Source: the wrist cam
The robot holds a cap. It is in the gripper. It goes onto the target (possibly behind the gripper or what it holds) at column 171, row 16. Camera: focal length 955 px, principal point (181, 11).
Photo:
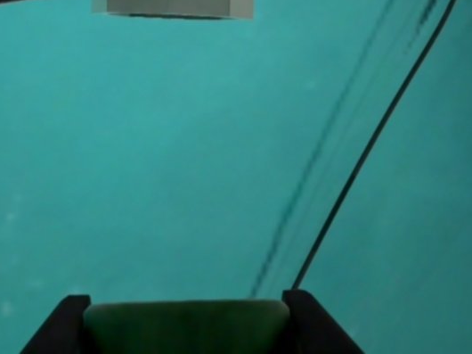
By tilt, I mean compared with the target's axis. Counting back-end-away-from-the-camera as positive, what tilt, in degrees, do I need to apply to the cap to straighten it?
15 degrees
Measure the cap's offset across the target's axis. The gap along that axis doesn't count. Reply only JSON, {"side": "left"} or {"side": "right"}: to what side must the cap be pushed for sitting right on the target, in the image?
{"side": "left"}
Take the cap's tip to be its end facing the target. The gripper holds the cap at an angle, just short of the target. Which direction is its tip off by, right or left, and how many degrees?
Left, 3 degrees
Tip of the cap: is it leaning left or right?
Left.
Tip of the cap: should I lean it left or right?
Right.
